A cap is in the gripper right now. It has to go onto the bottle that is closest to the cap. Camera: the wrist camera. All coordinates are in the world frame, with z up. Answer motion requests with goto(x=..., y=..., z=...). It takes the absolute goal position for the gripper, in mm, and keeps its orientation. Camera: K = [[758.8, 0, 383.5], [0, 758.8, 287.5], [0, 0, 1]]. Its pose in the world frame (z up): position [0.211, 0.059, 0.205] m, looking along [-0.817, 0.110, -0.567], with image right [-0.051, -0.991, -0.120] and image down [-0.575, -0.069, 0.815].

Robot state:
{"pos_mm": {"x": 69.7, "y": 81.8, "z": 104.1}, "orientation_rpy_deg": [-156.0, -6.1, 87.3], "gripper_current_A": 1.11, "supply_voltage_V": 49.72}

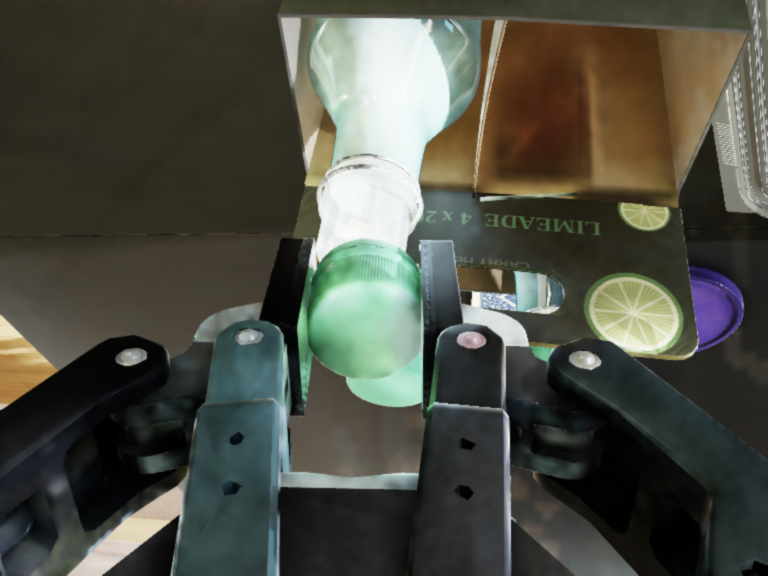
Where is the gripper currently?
{"x": 69.7, "y": 81.8, "z": 104.1}
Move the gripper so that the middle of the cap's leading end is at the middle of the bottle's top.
goto(x=70.3, y=84.6, z=97.5)
